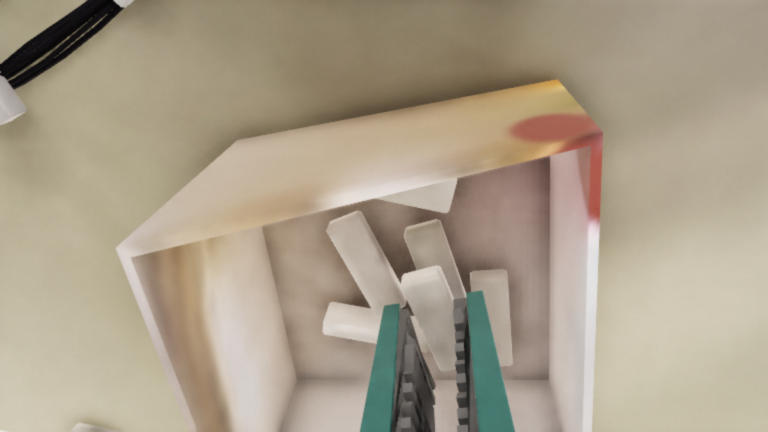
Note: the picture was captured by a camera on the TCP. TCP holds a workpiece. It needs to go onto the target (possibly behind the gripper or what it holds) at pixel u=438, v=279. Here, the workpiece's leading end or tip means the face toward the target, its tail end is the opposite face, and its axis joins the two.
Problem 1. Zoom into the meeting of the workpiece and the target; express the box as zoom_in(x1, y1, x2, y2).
zoom_in(260, 172, 520, 432)
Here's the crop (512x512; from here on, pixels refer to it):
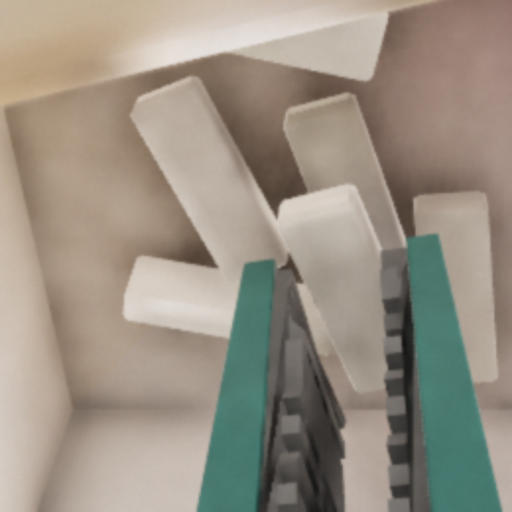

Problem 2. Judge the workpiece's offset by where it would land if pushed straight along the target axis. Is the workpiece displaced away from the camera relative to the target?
Yes

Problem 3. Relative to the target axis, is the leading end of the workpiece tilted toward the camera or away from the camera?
Toward

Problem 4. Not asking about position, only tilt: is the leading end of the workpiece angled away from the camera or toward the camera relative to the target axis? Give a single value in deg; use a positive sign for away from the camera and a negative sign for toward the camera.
-5.0
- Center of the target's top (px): [351, 210]
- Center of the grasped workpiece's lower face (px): [355, 279]
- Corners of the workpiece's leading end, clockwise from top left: [277, 198], [353, 178], [426, 352], [356, 367]
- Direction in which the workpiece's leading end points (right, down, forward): [0.09, -0.52, 0.85]
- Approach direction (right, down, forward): [0.11, -0.44, 0.89]
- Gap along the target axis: 11.2 mm
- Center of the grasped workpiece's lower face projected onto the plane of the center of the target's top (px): [356, 232]
